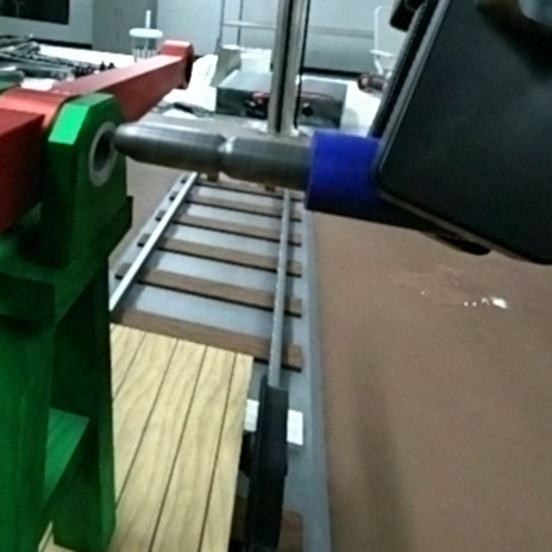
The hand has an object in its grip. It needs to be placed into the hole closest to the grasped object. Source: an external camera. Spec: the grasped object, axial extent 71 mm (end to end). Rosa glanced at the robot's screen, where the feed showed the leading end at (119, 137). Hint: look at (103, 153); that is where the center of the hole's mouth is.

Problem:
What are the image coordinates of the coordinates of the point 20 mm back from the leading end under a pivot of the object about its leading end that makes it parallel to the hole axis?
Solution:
(236, 154)
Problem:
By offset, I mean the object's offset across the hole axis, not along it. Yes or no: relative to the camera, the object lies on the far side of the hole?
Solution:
No
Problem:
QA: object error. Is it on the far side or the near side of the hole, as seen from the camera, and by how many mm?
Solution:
Near side, 8.0 mm
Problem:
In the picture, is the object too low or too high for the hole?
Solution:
It's too high in the picture.
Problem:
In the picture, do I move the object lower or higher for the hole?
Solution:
Move it lower in the picture.
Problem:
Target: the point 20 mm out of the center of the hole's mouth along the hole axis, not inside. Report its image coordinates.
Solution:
(207, 169)
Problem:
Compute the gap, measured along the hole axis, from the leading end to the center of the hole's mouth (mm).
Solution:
5.7
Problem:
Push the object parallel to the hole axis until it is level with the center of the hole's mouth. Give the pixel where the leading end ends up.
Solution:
(88, 132)
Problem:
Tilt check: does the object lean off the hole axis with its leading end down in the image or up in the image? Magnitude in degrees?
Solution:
1° up
